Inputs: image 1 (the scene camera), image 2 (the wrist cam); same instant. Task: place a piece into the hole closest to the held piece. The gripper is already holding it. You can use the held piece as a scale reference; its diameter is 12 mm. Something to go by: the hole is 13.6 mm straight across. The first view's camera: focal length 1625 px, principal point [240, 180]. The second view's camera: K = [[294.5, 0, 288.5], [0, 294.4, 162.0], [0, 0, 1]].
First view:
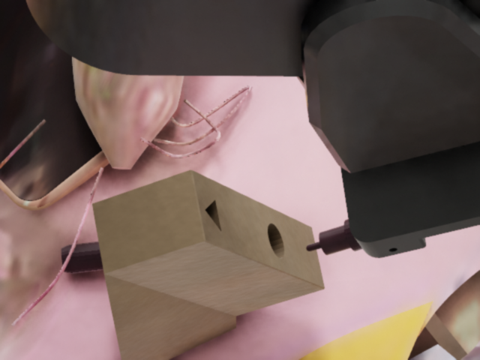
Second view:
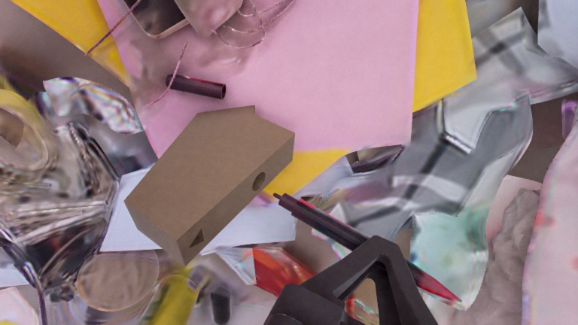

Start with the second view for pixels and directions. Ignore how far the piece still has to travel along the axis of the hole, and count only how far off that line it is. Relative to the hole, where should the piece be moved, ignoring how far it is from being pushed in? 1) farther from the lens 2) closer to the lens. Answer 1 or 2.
2

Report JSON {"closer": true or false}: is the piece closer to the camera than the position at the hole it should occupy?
{"closer": false}

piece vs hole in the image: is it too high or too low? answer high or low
low

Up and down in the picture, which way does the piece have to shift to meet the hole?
Up
